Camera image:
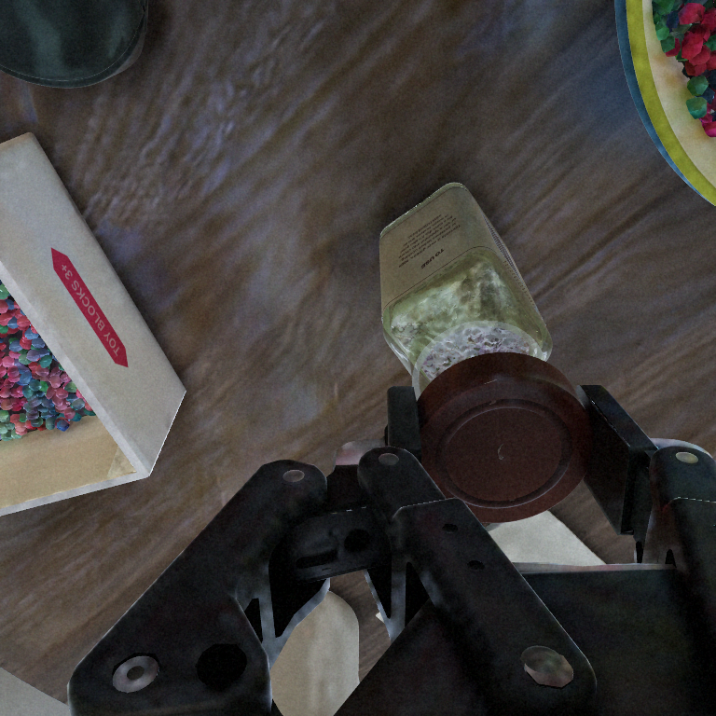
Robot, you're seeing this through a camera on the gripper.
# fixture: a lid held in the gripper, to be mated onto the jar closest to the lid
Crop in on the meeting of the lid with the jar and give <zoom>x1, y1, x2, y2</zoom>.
<zoom>320, 290, 600, 570</zoom>
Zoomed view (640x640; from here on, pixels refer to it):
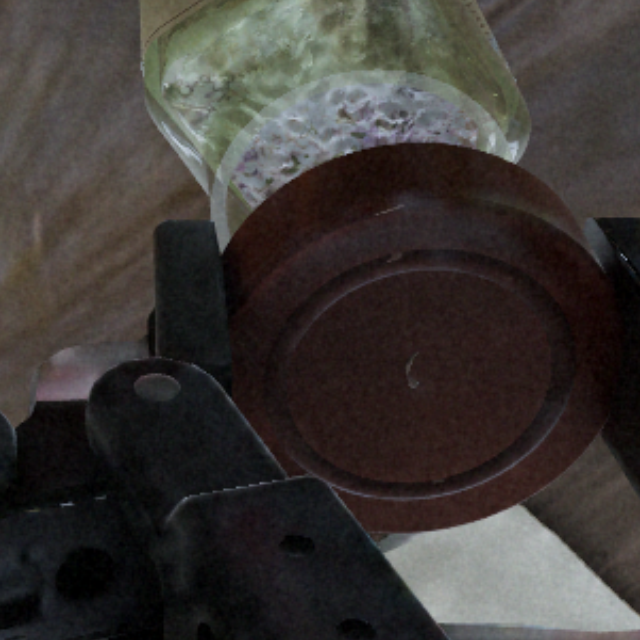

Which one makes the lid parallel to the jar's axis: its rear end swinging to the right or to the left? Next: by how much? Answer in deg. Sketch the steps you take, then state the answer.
Leading end at (397, 313)
10 mm back along its center line: (413, 367)
If it were straight, that would be at (413, 370)
The difference has a component of 1.3 px to the right
At about 9.31 px/mm, that's 1.3 / 9.31 = 0.1 mm
Its rear end leans asin(0.1 / 10) = 1° that way, so its leading end points to the left
=> 1° left

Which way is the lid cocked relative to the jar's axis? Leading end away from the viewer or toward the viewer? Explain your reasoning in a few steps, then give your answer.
Leading end at (397, 313)
10 mm back along its center line: (413, 367)
If it were straight, that would be at (413, 370)
The difference has a component of 3.0 px toward the viewer
At about 6.94 px/mm, that's 3.0 / 6.94 = 0.4 mm
Its rear end leans asin(0.4 / 10) = 2° that way, so its leading end points away from the viewer
=> Away

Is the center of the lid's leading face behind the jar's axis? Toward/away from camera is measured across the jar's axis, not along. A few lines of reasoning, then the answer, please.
Leading end at (397, 313), jar at (362, 202)
Gap along the axis ≈ 20.2 mm
Pushed straight on, it lands at (370, 213)
Its miss has a component of 12.4 px away from the viewer
Scale that way ≈ 6.44 px/mm
Offset = 12.4 / 6.44 = 1.9 mm
=> Yes
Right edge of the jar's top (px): (515, 163)
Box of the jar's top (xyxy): [211, 69, 516, 321]
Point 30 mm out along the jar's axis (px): (403, 358)
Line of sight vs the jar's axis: 35°
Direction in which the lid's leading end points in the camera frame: [0.01, -0.49, 0.87]
